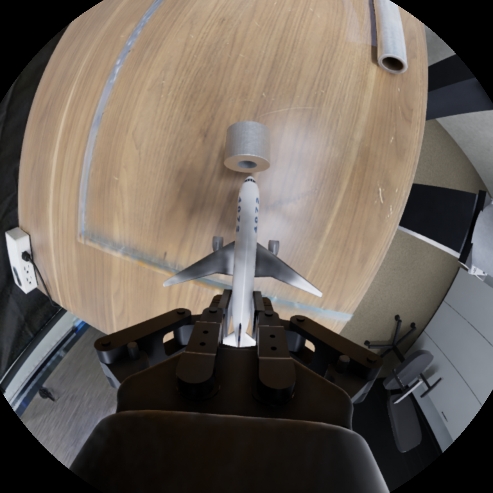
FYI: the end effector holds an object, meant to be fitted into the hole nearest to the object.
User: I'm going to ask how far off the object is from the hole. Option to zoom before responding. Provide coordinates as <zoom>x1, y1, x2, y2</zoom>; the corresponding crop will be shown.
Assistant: <zoom>200, 150, 300, 250</zoom>
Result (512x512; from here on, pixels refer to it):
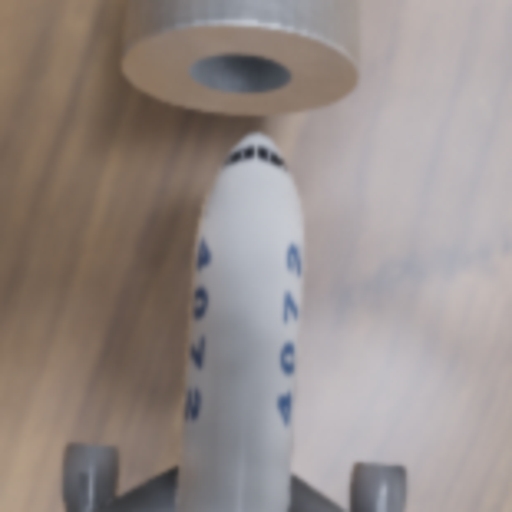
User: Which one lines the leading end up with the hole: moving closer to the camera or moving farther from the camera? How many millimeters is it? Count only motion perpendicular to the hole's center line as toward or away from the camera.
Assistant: farther, 1 mm
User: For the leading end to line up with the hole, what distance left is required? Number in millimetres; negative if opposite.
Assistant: 3
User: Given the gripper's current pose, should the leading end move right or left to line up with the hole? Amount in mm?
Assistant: left, 3 mm
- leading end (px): [257, 133]
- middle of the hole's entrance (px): [240, 74]
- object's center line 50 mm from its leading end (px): [235, 457]
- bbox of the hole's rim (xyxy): [188, 54, 291, 93]
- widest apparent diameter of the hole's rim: 103 px
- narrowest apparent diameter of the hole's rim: 39 px
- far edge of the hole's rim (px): [239, 93]
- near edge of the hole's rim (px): [240, 54]
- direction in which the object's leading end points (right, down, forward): [0.07, -1.00, -0.01]
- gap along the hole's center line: 10 mm
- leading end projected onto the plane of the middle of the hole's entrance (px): [261, 74]
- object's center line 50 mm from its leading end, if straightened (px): [239, 457]
